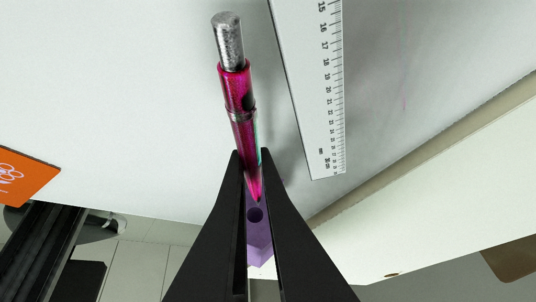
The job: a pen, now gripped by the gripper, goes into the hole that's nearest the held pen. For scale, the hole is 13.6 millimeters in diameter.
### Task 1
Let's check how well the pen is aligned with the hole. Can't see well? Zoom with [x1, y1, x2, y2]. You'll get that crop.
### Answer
[200, 140, 300, 240]
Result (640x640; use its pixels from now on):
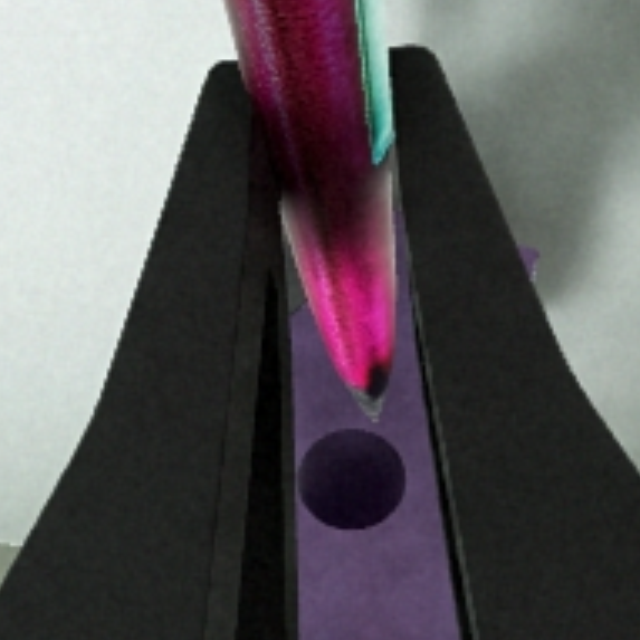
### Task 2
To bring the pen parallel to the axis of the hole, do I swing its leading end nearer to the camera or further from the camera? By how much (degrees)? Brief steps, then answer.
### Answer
If it were straight, the pen would be seen about 28° from end-on
It's seen about 17° from end-on
Its rear end leans 28 - 17 = 11° nearer to the camera, so its leading end points further from the camera
Answer: Nearer, 11 degrees
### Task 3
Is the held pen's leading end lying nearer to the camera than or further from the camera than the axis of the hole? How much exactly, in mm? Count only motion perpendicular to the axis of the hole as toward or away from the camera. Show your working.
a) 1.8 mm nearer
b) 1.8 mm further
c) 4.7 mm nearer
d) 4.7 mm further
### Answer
Leading end at (374, 417), hole at (351, 478)
Gap along the axis ≈ 7.1 mm
Pushed straight in, it lands at (372, 444)
Its miss has a component of 34.8 px further from the camera
Scale that way ≈ 7.34 px/mm
Offset = 34.8 / 7.34 = 4.7 mm
Answer: d
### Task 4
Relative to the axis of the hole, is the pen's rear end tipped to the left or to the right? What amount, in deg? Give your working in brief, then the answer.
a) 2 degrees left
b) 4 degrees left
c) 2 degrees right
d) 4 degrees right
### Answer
Leading end at (374, 417)
50 mm back along its center line: (346, 259)
If it were straight, that would be at (391, 169)
The difference has a component of 39.8 px to the left
At about 10.43 px/mm, that's 39.8 / 10.43 = 3.8 mm
Its rear end leans asin(3.8 / 50) = 4° that way, so its leading end points to the right
Answer: b
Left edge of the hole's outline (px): (297, 475)
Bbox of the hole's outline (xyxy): [297, 429, 405, 530]
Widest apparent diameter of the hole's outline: 109 px
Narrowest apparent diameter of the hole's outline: 101 px
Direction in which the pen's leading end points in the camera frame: [0.02, 0.50, 0.86]
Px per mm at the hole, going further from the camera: 7.5
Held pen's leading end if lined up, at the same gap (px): (353, 451)
